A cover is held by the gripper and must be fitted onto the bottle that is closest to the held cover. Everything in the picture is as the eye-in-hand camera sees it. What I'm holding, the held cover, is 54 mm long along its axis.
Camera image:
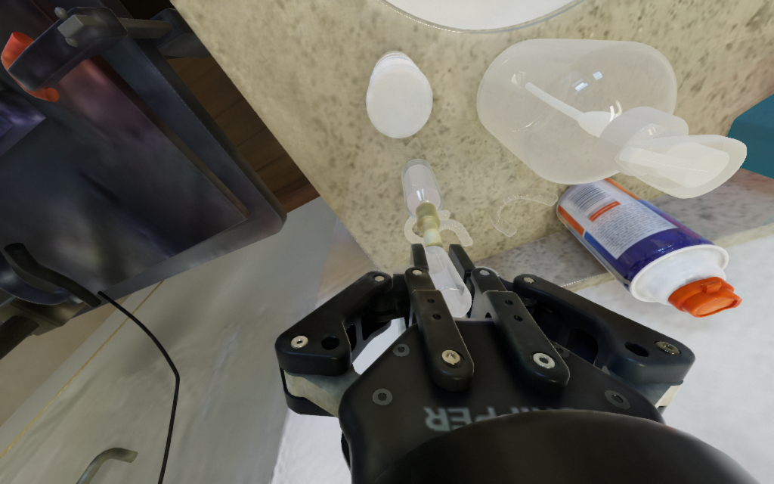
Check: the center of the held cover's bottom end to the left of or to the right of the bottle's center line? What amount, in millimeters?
3.0 mm left

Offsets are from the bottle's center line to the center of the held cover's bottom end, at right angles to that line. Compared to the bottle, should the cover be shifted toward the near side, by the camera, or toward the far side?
Toward the near side, 2.1 mm.

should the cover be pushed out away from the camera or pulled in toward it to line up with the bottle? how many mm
pulled in toward the camera, 2.1 mm

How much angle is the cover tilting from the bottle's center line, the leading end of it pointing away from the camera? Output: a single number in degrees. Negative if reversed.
20

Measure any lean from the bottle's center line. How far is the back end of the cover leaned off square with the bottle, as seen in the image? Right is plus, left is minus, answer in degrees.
5°

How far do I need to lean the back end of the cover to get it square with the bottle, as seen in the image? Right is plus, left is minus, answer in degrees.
-5°

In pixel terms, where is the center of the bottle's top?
[434, 248]

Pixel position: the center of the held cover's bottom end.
[432, 260]

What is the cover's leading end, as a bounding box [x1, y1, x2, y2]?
[416, 245, 448, 274]

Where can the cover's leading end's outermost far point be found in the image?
[436, 274]

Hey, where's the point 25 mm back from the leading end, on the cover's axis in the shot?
[439, 276]

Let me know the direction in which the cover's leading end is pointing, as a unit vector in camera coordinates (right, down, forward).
[0.00, -0.31, 0.95]

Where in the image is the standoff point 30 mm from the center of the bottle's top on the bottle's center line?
[441, 279]

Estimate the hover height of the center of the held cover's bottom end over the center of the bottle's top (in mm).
9.3

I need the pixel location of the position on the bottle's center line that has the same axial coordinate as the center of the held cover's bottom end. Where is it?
[436, 257]

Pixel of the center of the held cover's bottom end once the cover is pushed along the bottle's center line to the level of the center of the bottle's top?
[430, 251]
